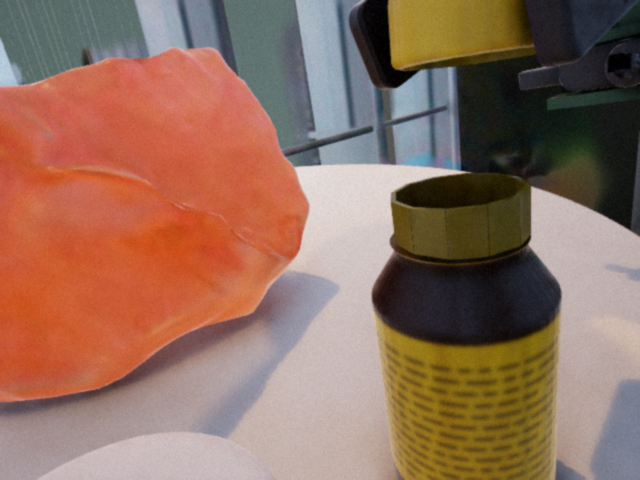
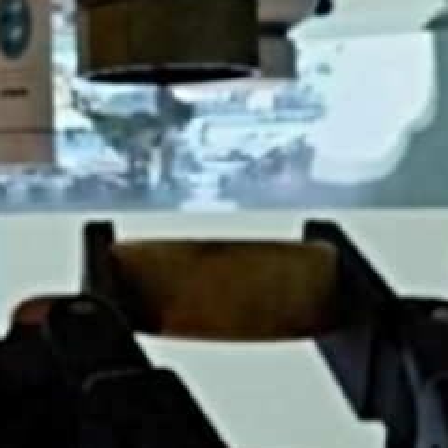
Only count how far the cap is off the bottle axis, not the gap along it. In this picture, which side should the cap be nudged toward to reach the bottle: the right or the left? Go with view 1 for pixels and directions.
It should be nudged toward the left.

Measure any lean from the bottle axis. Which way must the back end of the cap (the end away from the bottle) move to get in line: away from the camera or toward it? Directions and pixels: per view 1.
Toward it

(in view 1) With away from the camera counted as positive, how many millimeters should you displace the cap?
3 mm
